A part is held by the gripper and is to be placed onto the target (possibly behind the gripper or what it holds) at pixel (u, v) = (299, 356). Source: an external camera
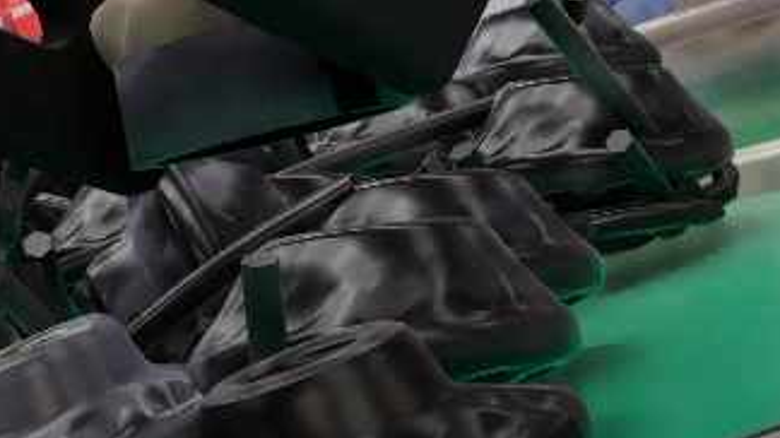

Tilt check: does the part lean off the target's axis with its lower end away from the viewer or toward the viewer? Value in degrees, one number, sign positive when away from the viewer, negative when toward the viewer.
-4.5

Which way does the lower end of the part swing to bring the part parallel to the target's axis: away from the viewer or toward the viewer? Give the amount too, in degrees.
away, 4.5°

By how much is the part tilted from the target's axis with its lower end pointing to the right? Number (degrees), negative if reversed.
-8.0

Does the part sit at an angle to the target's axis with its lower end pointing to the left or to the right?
left

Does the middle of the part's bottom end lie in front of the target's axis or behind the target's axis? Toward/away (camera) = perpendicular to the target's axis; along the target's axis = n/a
behind

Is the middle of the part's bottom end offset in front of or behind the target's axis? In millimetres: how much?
behind, 7.3 mm
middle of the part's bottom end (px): (275, 136)
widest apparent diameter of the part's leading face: 294 px
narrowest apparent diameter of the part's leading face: 14 px
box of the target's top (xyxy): [194, 313, 404, 400]
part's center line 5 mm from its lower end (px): (261, 79)
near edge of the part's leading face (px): (275, 128)
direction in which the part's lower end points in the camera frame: [0.23, 0.97, -0.06]
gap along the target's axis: 17.3 mm
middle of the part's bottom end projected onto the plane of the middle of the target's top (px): (349, 325)
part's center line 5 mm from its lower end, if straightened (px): (253, 81)
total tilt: 9.2°
